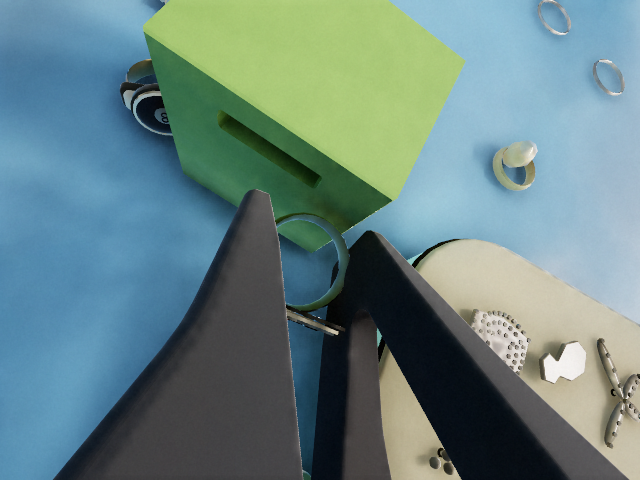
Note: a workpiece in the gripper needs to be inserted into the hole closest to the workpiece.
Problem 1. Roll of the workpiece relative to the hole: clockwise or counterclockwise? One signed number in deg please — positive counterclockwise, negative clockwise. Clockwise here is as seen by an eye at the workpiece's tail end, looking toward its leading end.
-8

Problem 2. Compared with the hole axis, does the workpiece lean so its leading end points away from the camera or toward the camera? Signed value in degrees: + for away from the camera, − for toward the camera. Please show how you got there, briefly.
Leading end at (320, 217)
10 mm back along its center line: (302, 262)
If it were straight, that would be at (296, 258)
The difference has a component of 1.2 px away from the camera
At about 1.38 px/mm, that's 1.2 / 1.38 = 0.9 mm
Its tail end leans asin(0.9 / 10) = 5° that way, so its leading end points toward the camera
Answer: -5

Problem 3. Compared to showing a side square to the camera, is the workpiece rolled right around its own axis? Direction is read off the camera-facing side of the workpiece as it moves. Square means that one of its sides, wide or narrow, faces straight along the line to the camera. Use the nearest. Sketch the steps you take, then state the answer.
Across its leading end, its midline runs from (299, 206) to (341, 228)
Square to the camera, that would run from (298, 208) to (343, 226)
So it's rolled about 17° right
Answer: yes

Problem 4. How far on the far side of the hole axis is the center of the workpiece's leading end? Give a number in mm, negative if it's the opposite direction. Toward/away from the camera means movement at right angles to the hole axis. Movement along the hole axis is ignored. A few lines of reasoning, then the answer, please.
Leading end at (320, 217), hole at (269, 151)
Gap along the axis ≈ 1.3 mm
Pushed straight in, it lands at (323, 212)
Its miss has a component of 20.8 px away from the camera
Scale that way ≈ 2.27 px/mm
Offset = 20.8 / 2.27 = 9.2 mm
Answer: 9.2

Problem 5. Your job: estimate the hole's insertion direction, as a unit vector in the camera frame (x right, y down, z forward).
[0.47, -0.82, 0.32]

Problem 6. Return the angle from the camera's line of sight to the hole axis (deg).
63°

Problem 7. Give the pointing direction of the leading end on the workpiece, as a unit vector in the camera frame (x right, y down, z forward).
[0.37, -0.91, 0.22]

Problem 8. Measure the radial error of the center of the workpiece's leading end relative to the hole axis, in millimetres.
17.2 mm
